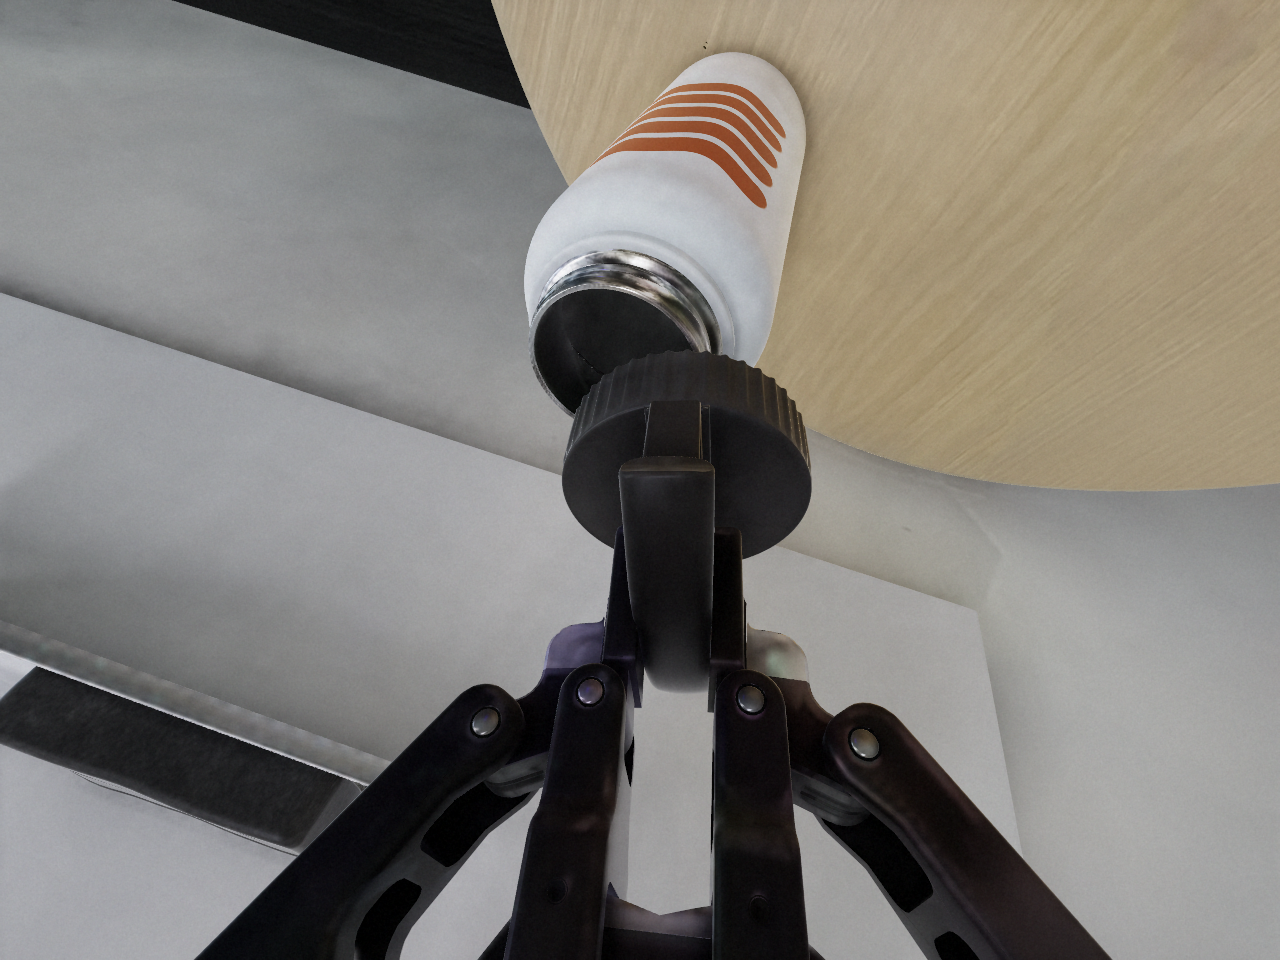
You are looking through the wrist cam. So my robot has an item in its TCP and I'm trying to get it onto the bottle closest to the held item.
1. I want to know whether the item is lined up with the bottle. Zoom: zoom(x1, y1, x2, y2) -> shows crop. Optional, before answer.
zoom(390, 150, 980, 740)
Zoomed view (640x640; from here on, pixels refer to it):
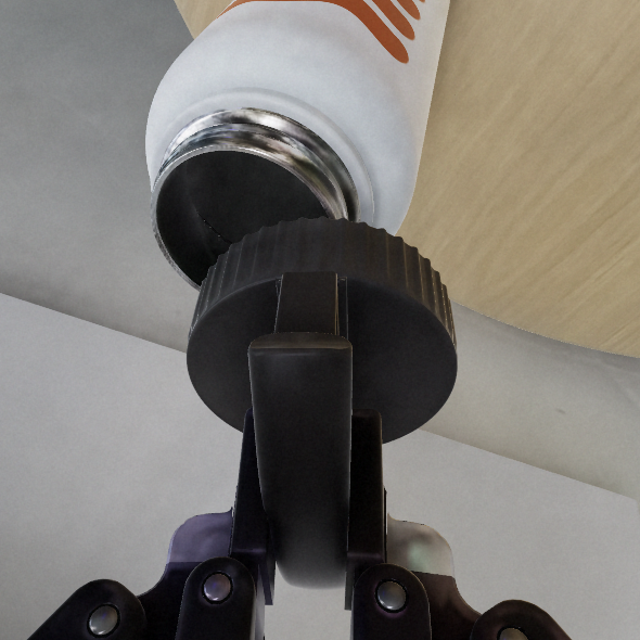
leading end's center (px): (321, 322)
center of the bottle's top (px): (242, 239)
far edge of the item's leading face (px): (285, 394)
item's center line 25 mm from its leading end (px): (317, 392)
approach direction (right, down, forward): [0.26, -0.71, 0.65]
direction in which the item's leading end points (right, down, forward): [0.09, -0.74, 0.67]
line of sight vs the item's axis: 44 degrees
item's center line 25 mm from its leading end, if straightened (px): (300, 390)
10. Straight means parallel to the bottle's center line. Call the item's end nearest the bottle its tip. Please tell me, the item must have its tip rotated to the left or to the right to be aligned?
To the right.
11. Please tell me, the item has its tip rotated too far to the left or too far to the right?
Too far to the left.
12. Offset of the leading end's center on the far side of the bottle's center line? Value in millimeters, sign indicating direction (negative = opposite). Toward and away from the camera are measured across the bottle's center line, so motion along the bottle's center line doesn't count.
3
